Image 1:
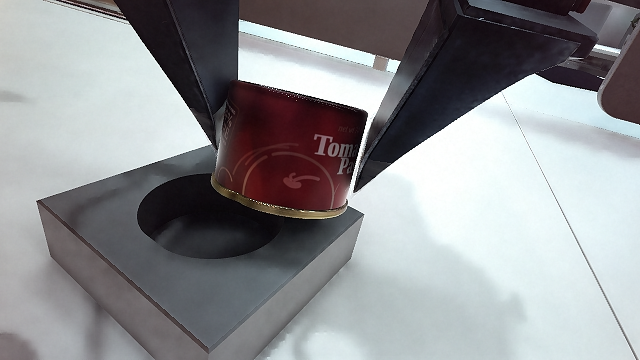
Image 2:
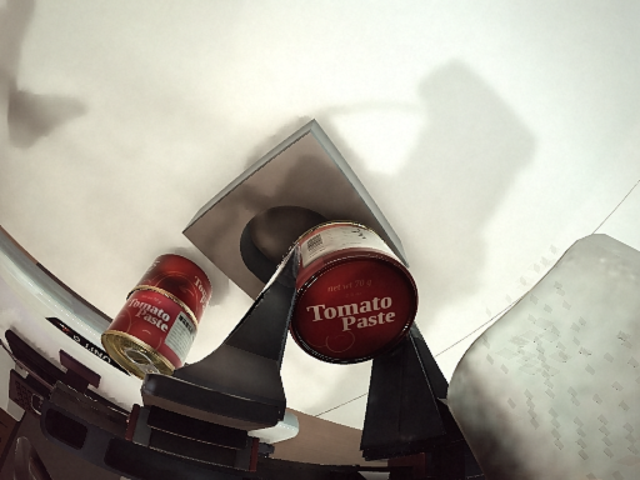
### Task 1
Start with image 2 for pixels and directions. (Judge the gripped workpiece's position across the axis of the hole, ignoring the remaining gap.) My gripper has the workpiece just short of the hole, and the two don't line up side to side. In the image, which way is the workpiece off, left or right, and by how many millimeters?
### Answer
Right, 24.7 mm

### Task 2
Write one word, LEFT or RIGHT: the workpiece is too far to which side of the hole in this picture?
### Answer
RIGHT

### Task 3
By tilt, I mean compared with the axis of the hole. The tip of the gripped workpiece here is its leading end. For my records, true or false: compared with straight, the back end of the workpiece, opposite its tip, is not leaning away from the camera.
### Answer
True

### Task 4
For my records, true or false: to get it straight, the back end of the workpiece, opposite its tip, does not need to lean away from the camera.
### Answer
False

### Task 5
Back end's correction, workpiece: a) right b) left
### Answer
b

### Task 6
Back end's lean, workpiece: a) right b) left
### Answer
a

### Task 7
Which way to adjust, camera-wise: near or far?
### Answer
Near.
